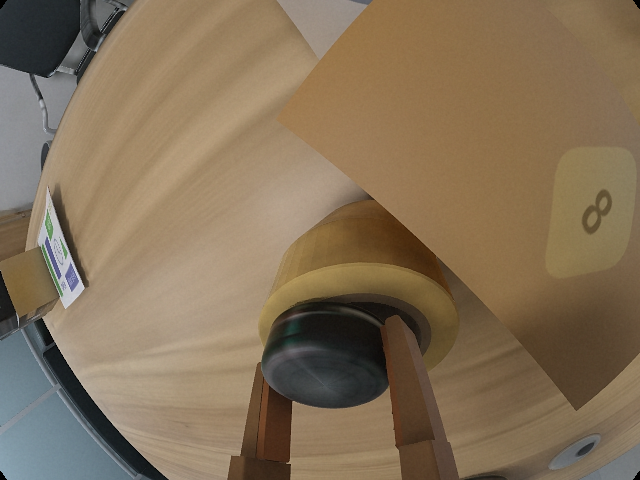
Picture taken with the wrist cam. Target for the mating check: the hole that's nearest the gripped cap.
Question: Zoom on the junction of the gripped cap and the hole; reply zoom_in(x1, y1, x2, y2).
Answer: zoom_in(140, 100, 510, 470)
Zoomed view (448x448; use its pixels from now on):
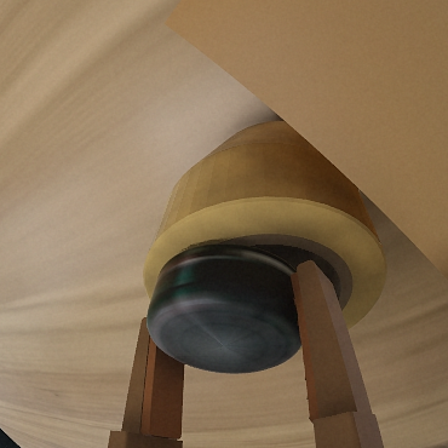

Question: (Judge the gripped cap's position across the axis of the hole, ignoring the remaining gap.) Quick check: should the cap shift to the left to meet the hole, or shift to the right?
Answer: It should shift to the right.

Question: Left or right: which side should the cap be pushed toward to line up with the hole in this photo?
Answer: right

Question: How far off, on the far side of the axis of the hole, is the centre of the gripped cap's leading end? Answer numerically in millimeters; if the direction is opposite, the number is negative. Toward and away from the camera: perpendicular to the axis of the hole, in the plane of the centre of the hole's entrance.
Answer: -3

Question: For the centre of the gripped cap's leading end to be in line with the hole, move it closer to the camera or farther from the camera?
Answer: Farther

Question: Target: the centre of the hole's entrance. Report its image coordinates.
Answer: (265, 298)

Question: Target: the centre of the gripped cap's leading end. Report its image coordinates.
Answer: (230, 295)

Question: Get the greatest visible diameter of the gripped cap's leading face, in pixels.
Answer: 147

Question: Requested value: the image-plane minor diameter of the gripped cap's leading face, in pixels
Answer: 90

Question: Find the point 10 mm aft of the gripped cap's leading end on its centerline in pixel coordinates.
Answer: (226, 324)

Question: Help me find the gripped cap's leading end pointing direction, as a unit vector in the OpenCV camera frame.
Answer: [0.11, -0.50, 0.86]

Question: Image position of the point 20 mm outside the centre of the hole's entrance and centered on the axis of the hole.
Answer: (265, 359)

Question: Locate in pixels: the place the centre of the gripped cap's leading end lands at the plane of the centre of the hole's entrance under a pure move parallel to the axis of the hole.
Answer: (230, 290)
